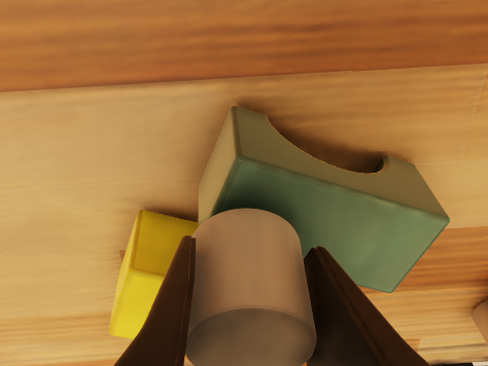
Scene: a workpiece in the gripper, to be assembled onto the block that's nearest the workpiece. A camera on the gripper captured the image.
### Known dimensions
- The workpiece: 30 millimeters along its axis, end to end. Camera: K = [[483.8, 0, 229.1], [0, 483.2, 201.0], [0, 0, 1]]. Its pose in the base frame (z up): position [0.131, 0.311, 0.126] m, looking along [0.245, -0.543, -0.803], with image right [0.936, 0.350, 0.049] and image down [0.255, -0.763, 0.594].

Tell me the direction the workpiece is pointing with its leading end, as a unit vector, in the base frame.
[0.01, 0.07, -1.00]

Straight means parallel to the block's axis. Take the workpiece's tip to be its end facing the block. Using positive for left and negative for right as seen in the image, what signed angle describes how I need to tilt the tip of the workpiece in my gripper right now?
3°

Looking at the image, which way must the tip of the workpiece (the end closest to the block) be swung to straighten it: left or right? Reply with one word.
left

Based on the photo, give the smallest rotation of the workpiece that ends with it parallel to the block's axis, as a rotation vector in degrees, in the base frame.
[-4, 1, 0]

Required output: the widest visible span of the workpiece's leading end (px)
111

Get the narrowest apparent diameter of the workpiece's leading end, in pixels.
77

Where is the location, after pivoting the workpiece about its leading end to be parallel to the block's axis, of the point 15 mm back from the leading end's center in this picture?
[249, 290]

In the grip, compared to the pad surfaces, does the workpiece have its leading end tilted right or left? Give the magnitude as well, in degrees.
0°

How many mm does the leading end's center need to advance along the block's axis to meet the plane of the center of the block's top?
2.7 mm

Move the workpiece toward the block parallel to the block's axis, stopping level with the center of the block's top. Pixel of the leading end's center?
[243, 241]

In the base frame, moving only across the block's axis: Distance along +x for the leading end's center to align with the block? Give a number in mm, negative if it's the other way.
19.6

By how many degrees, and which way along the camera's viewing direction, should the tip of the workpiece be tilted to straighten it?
3° away from the camera

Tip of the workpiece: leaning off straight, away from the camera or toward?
Toward

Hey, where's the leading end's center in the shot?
[244, 247]
